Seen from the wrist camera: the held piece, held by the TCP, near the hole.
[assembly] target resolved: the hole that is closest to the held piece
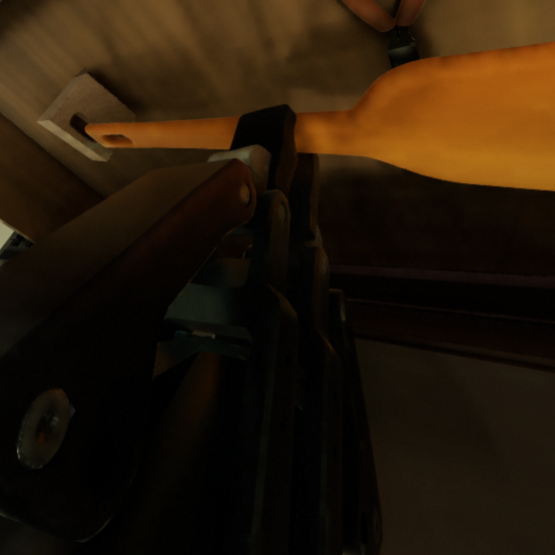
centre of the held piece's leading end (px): (96, 136)
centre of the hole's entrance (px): (87, 128)
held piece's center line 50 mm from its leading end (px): (141, 136)
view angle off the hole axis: 24°
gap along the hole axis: 26.4 mm
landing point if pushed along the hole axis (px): (80, 136)
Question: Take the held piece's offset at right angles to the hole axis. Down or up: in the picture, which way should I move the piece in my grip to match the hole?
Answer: up
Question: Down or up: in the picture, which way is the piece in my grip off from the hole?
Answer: down
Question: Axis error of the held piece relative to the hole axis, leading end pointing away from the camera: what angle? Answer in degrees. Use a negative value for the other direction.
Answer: -4
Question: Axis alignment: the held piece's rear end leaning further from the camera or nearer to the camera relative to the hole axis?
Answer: further
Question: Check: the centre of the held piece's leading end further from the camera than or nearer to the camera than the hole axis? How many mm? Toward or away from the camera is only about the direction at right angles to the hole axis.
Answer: nearer, 5.0 mm
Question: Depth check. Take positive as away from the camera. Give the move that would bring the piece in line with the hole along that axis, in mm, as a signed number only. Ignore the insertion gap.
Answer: +5.0
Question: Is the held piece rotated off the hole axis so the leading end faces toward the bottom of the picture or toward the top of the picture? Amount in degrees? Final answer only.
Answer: up, 1°
